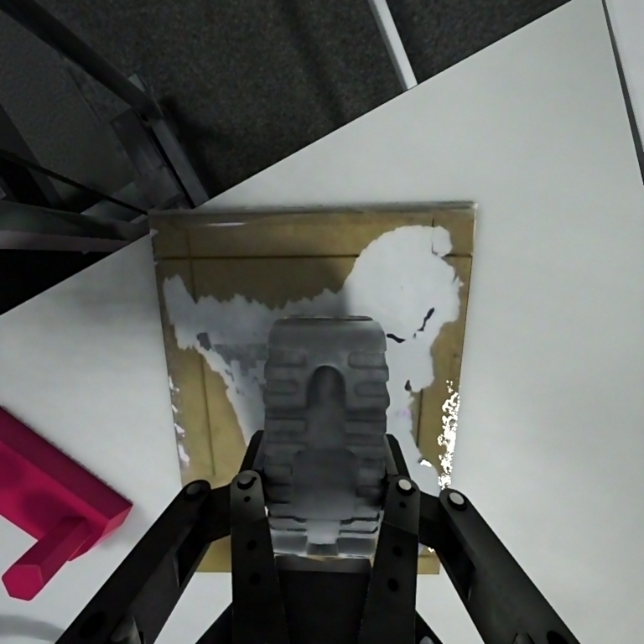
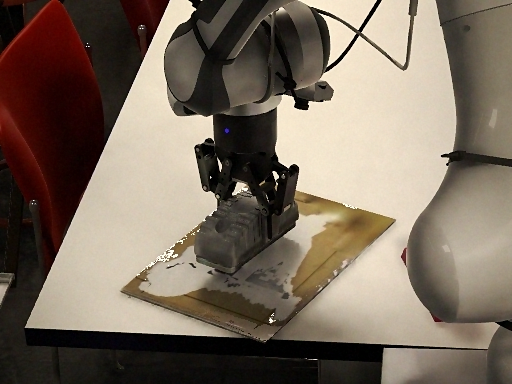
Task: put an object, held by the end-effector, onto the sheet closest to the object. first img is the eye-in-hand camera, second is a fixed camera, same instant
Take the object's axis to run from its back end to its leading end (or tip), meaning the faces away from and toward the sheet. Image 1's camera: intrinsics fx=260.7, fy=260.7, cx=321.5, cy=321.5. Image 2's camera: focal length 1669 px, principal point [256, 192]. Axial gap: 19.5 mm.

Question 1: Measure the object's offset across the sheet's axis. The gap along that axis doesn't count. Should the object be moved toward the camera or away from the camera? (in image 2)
away from the camera
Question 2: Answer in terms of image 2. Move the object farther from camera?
Yes
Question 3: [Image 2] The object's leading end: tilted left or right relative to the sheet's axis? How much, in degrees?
Left, 2°
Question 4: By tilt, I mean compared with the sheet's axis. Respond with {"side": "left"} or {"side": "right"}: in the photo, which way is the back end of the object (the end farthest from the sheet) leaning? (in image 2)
{"side": "right"}
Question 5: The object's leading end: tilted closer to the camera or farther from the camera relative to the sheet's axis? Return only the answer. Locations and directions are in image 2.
Closer
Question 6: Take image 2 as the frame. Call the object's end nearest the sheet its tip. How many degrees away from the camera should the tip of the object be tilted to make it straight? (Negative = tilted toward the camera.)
3°
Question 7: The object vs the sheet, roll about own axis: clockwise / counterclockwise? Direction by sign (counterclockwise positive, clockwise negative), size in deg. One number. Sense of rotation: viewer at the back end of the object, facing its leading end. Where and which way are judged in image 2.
-1
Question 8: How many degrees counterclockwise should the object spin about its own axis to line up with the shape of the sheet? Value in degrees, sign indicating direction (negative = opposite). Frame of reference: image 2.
1
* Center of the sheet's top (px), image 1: [311, 418]
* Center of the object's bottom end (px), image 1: [326, 418]
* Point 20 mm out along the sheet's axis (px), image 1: [310, 435]
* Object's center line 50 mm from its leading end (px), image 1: [326, 484]
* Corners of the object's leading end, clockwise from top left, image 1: [281, 313], [376, 315], [362, 502], [286, 500]
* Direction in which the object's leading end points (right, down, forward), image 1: [0.02, -0.26, 0.96]
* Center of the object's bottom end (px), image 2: [246, 243]
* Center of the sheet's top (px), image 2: [260, 253]
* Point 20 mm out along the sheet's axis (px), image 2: [259, 240]
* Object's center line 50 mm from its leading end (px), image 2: [245, 206]
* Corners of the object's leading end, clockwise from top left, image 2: [193, 261], [261, 213], [297, 225], [231, 274]
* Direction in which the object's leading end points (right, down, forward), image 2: [0.02, 0.88, 0.48]
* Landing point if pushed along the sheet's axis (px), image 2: [247, 256]
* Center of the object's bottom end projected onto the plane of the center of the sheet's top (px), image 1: [326, 403]
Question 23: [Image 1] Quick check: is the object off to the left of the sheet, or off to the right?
It's off to the right.
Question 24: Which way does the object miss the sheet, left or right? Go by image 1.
right
